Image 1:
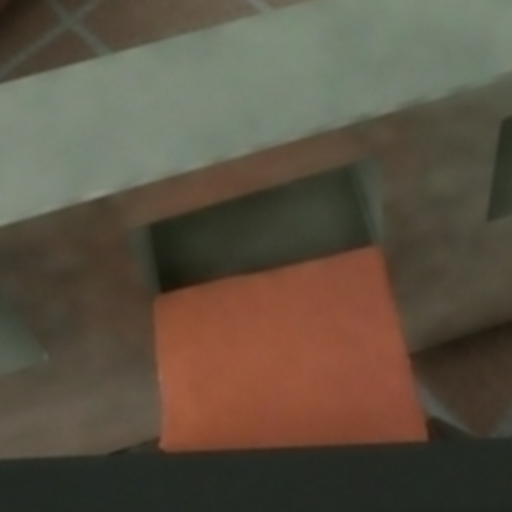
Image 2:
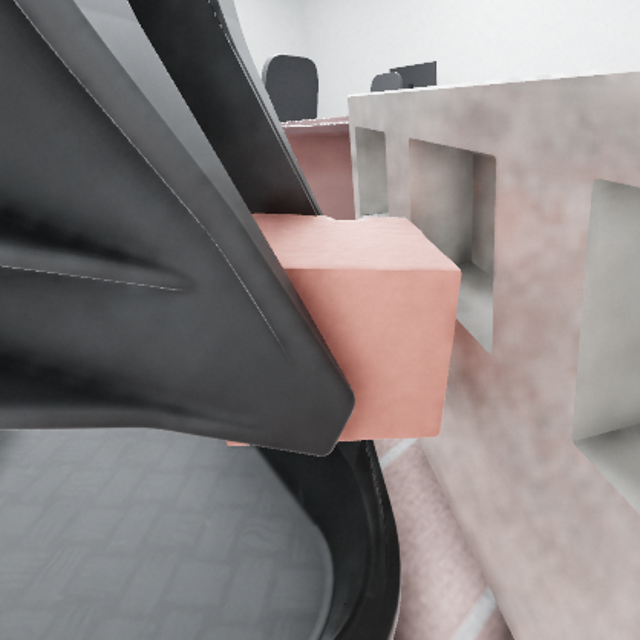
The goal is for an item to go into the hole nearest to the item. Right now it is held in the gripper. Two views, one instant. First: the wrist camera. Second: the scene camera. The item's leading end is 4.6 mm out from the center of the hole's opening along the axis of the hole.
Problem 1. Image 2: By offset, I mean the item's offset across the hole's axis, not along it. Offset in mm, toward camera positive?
-7.9 mm

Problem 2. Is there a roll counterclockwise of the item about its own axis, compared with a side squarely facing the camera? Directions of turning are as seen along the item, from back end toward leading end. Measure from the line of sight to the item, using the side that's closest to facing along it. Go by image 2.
No

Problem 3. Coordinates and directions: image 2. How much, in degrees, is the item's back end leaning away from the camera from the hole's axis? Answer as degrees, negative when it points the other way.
1

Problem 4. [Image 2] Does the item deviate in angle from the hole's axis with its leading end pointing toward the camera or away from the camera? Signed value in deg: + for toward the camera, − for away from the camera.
1

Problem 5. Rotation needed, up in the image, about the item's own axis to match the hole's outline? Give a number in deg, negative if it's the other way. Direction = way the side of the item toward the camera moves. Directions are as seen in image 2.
-1

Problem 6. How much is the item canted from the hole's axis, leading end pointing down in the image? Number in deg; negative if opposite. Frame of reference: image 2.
10

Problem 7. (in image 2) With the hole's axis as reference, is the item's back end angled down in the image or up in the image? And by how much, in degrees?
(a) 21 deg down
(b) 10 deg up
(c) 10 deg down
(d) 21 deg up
b

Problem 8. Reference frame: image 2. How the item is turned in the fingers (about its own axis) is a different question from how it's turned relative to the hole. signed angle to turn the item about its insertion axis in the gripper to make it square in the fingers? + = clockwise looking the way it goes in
+5°

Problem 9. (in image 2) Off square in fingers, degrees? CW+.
-5°
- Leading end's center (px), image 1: (281, 319)
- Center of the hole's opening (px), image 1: (265, 244)
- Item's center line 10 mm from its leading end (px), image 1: (291, 386)
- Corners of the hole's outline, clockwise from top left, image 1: (121, 230), (380, 153), (383, 255), (164, 323)
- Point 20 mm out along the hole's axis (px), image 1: (302, 389)
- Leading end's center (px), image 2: (422, 310)
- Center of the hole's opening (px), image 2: (443, 229)
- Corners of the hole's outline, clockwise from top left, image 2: (408, 137), (496, 156), (492, 356), (412, 271)
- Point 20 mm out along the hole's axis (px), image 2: (343, 243)
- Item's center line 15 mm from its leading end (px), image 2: (350, 310)
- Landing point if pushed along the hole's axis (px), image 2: (443, 307)
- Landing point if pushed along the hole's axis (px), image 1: (274, 290)

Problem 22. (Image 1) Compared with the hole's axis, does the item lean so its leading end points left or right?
Right
